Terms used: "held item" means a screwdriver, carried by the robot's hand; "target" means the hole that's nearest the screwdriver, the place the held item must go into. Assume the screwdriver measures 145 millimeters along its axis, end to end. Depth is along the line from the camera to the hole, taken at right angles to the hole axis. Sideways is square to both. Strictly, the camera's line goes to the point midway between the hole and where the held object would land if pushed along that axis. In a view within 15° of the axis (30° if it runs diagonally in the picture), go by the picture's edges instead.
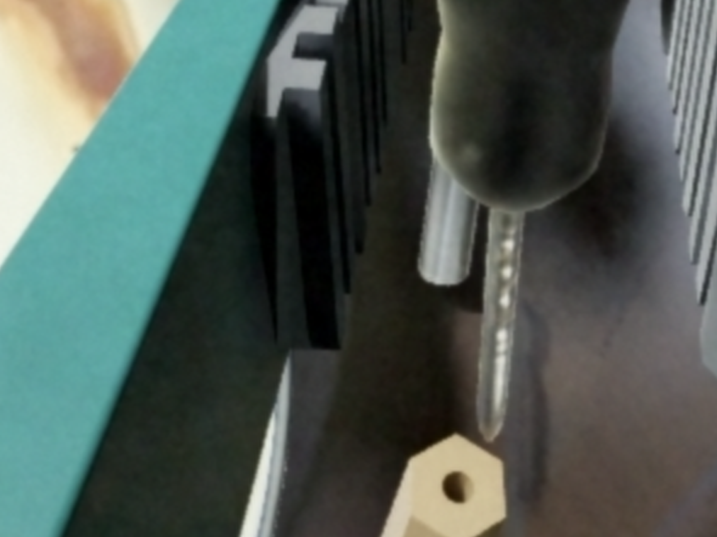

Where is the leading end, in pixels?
(488, 437)
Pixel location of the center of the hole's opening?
(458, 487)
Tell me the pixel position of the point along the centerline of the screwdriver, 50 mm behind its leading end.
(513, 205)
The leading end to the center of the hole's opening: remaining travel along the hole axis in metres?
0.011 m
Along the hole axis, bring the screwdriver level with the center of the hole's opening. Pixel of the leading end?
(472, 474)
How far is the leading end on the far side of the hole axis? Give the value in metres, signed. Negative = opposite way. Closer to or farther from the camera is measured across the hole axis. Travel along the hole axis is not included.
+0.003
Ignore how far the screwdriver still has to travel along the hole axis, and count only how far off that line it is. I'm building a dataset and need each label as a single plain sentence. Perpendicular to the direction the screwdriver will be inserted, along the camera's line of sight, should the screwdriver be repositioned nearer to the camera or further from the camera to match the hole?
It should be repositioned nearer to the camera.
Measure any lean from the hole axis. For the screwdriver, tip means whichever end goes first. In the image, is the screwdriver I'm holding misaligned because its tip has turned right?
Yes
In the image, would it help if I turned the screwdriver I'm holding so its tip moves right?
No
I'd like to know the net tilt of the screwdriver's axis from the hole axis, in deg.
10 deg
